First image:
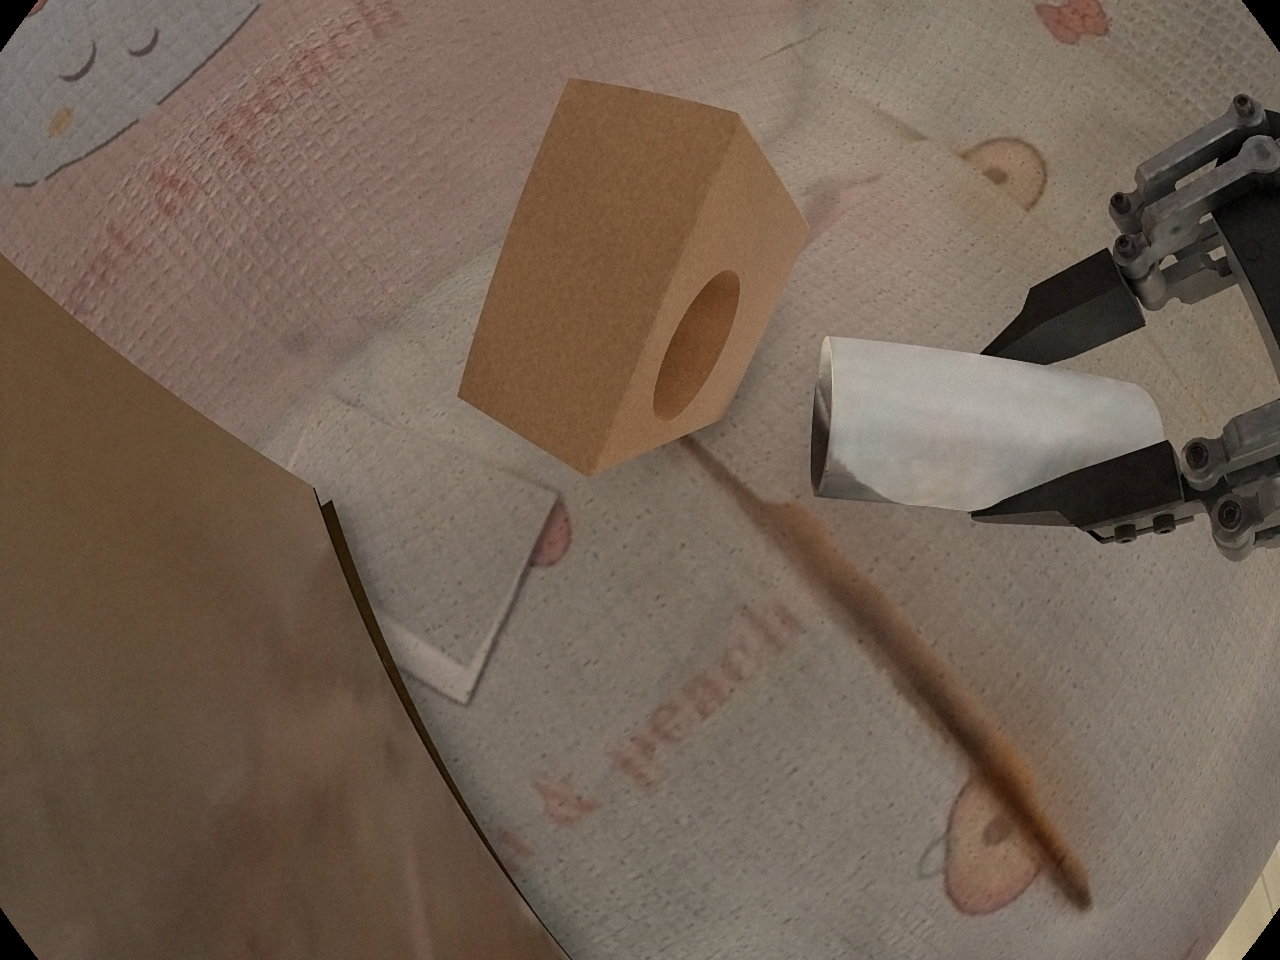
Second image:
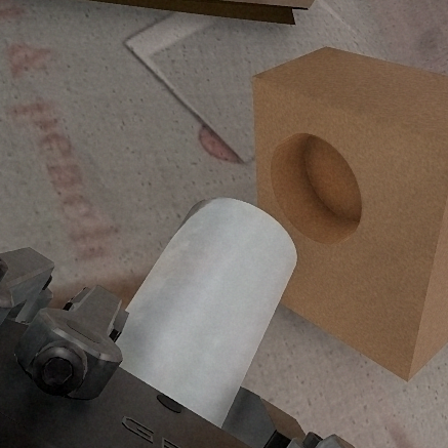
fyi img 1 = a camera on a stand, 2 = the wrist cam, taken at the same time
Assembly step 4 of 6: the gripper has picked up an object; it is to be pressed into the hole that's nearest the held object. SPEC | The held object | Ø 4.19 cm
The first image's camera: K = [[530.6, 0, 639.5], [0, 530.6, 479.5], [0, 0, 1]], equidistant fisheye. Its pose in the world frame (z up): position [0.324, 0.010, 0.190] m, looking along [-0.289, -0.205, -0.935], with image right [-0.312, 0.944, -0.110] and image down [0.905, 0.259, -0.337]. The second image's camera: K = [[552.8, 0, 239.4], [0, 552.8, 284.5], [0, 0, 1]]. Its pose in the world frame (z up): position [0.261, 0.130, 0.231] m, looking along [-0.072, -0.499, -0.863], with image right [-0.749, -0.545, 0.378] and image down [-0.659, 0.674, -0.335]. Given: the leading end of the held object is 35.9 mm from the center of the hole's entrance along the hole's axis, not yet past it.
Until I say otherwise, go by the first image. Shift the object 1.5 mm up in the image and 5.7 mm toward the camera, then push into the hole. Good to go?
Not yet. Swing the object's tail end 23° down in the image and 10° toward the camera, pivoting on its leading end. Then make that move, and slide it straight in.

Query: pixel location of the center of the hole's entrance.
[699, 347]

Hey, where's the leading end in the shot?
[820, 416]

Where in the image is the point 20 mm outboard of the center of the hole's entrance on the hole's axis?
[767, 381]

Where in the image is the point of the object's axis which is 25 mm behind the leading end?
[911, 425]

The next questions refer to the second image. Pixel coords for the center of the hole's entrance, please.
[313, 191]

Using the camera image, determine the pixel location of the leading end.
[240, 242]

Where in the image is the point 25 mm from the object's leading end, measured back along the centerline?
[211, 296]

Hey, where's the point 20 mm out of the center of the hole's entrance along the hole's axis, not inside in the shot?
[276, 212]

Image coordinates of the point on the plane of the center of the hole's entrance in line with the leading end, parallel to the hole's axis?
[308, 201]

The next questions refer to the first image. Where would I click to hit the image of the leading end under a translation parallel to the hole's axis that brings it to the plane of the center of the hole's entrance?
[702, 355]
